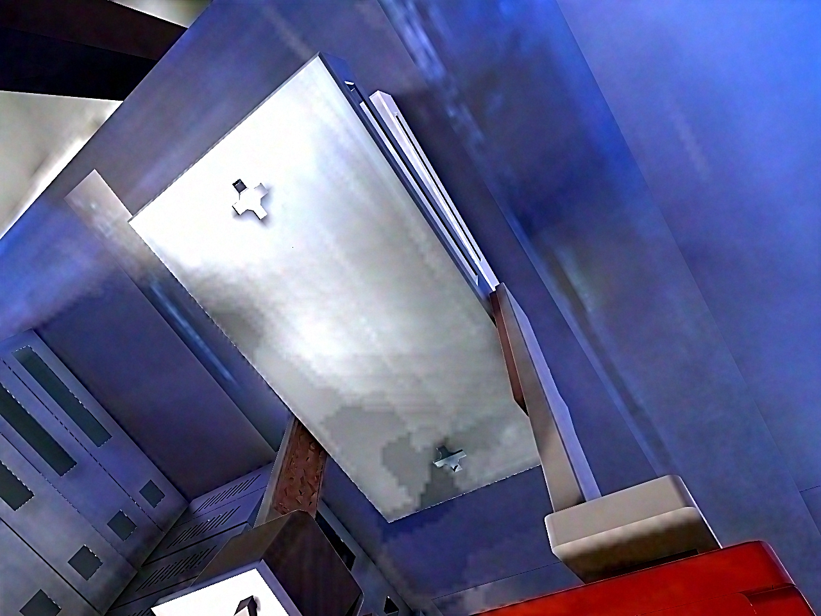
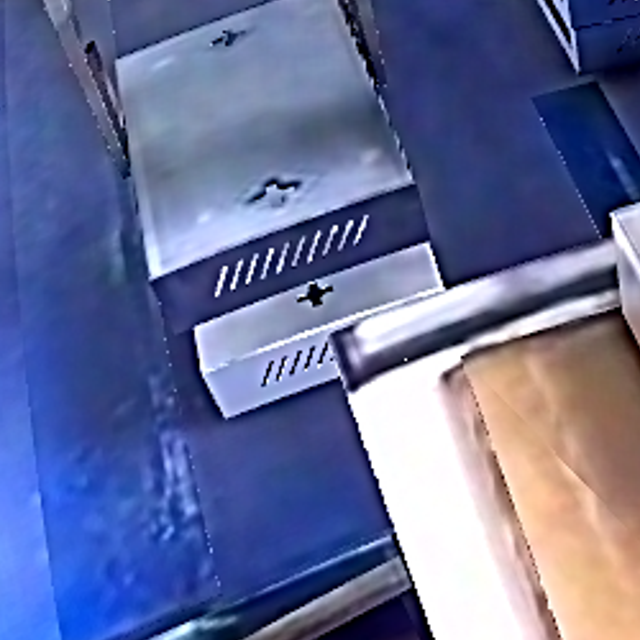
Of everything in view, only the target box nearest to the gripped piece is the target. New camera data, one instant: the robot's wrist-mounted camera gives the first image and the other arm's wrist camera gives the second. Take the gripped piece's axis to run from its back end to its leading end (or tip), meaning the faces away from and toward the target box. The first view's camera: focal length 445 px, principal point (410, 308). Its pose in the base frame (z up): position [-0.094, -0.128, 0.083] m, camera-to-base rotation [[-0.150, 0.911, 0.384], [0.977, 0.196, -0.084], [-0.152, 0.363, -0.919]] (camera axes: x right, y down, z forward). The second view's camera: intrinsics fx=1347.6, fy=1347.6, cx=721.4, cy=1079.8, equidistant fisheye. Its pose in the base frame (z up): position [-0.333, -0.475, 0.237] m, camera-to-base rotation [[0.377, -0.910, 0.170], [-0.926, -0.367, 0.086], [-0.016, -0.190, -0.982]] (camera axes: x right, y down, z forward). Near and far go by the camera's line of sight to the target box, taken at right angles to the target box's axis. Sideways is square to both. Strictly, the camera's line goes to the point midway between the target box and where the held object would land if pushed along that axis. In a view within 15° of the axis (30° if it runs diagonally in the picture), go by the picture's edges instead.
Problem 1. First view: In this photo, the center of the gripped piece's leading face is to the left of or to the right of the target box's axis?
left
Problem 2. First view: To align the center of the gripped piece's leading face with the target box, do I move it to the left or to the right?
right
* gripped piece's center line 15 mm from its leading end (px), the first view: (369, 325)
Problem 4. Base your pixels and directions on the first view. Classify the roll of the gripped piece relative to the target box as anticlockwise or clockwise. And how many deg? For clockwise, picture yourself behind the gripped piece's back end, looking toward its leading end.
2° anticlockwise
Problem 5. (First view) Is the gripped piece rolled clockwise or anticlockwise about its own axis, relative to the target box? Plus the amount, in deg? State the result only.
2° anticlockwise
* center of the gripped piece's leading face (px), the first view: (377, 310)
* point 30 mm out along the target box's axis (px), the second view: (268, 145)
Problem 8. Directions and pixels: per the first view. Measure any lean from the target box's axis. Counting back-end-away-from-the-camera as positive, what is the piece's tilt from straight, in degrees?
2 degrees
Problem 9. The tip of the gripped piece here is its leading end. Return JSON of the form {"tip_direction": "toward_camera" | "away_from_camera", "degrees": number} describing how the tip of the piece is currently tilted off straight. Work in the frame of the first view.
{"tip_direction": "toward_camera", "degrees": 2}
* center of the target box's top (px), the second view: (288, 199)
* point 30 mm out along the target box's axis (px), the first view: (378, 329)
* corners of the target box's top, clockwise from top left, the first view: (219, 206), (377, 88), (557, 397), (402, 461)
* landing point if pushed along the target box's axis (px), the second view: (284, 211)
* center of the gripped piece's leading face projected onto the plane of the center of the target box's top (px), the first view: (389, 289)
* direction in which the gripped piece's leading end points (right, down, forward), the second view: [0.02, 0.23, 0.97]
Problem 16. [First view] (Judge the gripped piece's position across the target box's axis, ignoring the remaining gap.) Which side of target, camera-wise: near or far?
Near.
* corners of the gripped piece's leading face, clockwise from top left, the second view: (134, 109), (344, 33), (431, 240), (175, 335)
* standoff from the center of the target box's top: 26.4 mm
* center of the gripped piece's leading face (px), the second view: (266, 164)
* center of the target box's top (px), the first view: (392, 304)
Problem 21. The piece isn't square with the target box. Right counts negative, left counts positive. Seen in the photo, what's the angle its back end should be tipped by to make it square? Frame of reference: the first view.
2°
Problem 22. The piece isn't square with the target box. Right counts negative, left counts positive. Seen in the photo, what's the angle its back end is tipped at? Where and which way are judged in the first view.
-2°
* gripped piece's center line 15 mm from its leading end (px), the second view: (255, 135)
